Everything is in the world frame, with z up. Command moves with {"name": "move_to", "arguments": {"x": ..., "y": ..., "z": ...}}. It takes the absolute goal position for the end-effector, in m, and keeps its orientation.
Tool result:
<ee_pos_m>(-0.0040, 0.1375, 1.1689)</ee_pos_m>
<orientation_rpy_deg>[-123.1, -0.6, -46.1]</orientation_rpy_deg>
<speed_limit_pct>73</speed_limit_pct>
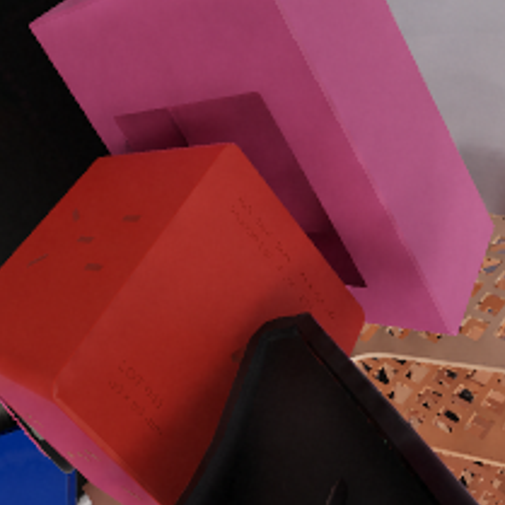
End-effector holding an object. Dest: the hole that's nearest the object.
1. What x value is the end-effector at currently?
-0.0040

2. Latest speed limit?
73%
